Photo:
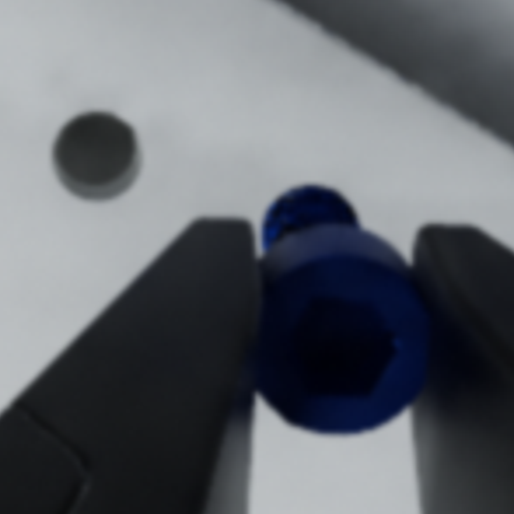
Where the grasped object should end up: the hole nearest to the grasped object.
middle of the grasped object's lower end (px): (309, 230)
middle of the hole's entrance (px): (98, 155)
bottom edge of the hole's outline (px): (98, 200)
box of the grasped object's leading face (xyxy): [261, 183, 358, 276]
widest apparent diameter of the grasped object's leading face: 98 px
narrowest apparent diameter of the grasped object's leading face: 93 px
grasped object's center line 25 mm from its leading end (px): (336, 331)
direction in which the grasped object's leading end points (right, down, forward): [0.01, -0.22, 0.98]
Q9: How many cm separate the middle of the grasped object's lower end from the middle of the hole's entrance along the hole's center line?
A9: Hard to tell when looking along the axis: probably 2.60 to 4.30 cm. A side view would help.
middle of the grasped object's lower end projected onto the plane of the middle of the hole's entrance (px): (260, 189)
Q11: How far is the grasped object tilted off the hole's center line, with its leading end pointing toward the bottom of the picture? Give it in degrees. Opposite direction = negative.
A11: -8
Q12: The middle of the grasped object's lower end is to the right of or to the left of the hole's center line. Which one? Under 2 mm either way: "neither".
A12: right
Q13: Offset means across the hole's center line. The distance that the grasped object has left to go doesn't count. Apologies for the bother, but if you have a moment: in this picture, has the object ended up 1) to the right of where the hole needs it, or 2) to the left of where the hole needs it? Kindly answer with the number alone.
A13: 1
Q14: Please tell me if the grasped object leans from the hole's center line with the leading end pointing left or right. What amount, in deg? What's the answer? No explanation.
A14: right, 5 degrees
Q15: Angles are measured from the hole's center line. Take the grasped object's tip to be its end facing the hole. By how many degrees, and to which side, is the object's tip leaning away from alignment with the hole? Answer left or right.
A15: 5 degrees, right
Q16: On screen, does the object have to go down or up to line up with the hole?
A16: Up
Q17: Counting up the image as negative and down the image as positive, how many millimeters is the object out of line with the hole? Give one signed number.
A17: +3.6 mm
